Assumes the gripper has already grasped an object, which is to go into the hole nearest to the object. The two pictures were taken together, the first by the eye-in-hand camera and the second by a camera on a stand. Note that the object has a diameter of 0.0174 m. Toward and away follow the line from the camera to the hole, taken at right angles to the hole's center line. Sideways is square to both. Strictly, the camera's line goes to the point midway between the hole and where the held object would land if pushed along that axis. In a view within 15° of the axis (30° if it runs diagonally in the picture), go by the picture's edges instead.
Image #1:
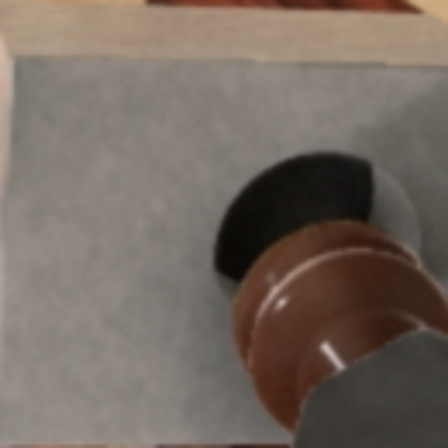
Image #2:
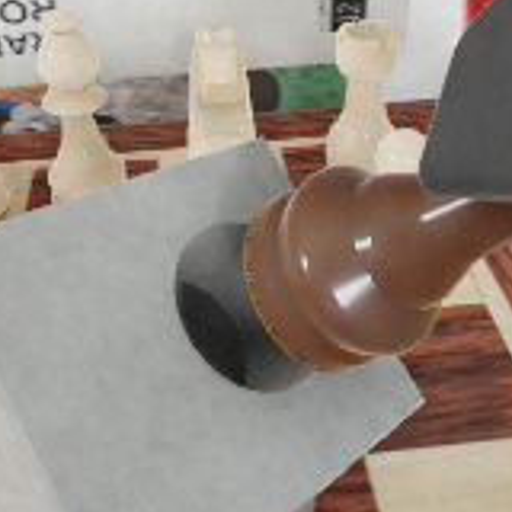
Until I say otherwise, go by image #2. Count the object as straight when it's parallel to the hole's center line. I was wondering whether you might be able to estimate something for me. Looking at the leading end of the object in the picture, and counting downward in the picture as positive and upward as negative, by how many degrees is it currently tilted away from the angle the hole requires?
-6°
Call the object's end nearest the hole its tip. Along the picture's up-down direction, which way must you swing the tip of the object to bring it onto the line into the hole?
Downward
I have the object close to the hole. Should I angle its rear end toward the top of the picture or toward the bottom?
Top
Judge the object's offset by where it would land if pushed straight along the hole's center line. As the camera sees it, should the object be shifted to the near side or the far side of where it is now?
the far side
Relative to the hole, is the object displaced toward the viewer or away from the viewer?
Toward the viewer
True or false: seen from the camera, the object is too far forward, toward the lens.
True
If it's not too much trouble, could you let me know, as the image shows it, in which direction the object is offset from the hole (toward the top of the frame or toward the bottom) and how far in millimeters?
Toward the bottom of the frame, 1 mm
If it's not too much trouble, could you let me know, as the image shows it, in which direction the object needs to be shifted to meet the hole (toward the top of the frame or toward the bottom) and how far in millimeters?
Toward the top of the frame, 1 mm
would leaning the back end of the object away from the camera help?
no
